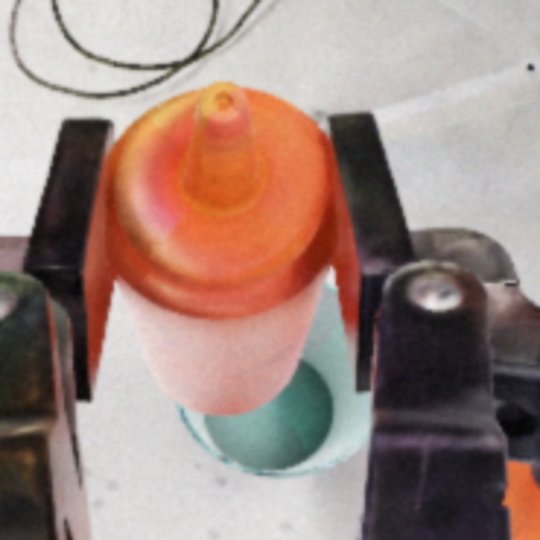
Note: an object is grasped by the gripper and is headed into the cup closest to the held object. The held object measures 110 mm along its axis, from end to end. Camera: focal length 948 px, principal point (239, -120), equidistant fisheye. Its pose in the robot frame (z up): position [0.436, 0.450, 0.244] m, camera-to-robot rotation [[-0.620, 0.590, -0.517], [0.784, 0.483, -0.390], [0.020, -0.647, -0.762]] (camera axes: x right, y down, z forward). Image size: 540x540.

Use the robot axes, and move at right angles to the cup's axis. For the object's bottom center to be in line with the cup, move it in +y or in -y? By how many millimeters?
15 mm +y
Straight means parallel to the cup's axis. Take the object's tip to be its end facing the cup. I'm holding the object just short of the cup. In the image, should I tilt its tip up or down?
Down
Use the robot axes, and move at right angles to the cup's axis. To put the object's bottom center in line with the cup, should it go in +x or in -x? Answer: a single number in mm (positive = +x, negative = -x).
-3
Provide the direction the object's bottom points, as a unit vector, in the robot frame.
[-0.03, -0.05, -1.00]
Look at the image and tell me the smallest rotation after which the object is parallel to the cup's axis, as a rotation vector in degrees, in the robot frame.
[3, -2, 0]
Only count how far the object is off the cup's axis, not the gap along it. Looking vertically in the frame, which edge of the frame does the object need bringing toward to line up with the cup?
The bottom edge
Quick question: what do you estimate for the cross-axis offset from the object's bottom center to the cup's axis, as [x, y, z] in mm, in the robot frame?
[-2.9, 14.5, 0.0]
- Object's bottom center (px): (222, 340)
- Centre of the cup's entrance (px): (283, 374)
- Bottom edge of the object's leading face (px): (221, 416)
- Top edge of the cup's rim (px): (281, 276)
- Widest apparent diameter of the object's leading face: 157 px
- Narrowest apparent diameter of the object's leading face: 148 px
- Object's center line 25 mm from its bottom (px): (225, 320)
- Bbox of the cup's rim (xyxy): [176, 278, 387, 472]
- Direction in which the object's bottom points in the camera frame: [-0.04, 0.61, 0.79]
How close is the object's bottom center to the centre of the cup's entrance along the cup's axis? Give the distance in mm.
Unclear from nearly end-on: about 0 to 23 mm. A look from the side would help.
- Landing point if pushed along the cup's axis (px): (222, 345)
